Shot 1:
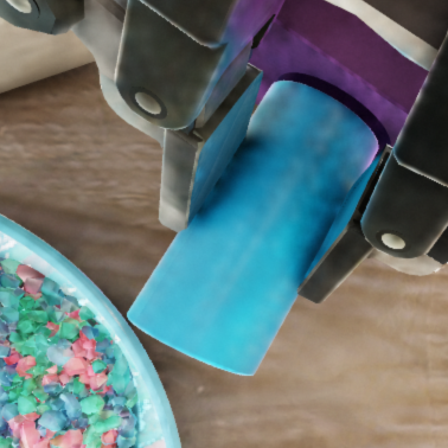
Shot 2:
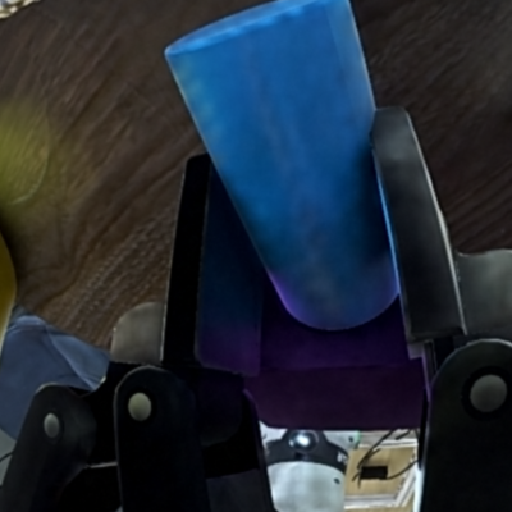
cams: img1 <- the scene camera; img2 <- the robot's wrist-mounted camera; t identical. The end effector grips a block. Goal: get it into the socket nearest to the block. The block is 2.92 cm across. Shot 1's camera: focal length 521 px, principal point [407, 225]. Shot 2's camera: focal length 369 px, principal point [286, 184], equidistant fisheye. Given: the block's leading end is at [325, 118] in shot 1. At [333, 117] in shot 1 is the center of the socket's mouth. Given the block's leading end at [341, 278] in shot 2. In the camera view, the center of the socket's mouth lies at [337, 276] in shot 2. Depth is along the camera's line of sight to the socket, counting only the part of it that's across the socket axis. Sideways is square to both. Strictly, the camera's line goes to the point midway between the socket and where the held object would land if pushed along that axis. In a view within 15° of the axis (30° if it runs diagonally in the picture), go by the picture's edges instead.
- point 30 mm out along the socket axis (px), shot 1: [270, 219]
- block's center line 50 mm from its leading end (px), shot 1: [216, 304]
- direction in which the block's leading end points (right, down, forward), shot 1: [0.44, -0.86, 0.24]
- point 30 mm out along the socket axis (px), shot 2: [306, 179]
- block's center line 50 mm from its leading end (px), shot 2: [272, 70]
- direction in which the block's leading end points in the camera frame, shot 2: [0.30, 0.80, 0.52]
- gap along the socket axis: 2.4 mm
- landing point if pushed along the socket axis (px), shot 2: [343, 284]
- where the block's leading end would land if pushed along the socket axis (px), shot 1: [330, 111]
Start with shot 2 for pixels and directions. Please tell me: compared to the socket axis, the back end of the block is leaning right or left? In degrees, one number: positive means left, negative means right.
0
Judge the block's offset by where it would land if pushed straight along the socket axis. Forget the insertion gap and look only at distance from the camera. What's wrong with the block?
Too close to the camera.
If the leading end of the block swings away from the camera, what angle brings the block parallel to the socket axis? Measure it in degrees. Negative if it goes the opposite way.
+3
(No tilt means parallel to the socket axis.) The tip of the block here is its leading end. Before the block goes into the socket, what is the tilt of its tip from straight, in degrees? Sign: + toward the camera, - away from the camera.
+3°
